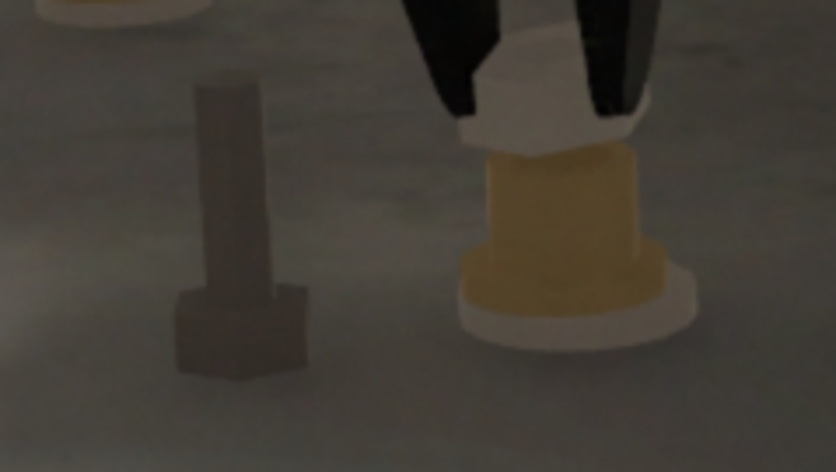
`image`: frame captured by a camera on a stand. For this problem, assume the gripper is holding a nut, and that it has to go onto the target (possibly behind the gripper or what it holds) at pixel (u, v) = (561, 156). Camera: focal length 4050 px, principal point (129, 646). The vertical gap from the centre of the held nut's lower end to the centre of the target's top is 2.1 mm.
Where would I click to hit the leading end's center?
(555, 123)
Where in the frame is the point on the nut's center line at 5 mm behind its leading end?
(547, 51)
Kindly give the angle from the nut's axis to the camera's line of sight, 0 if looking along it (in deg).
72°
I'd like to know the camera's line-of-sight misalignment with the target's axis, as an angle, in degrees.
75°
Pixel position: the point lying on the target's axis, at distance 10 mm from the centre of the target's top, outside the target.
(556, 8)
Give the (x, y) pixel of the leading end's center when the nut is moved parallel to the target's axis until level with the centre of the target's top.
(556, 155)
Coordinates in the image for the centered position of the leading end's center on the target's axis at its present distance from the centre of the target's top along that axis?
(560, 124)
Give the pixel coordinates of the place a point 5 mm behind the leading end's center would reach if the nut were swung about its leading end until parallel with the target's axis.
(553, 49)
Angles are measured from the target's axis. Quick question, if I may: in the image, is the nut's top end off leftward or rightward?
It is off 5° leftward.
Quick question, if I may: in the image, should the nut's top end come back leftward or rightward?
It should come back 5° rightward.
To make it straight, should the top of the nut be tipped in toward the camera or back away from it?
It should be tipped 3 degrees back away from the camera.
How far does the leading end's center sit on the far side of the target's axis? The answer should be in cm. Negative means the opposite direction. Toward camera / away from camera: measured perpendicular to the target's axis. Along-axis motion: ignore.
+0.03
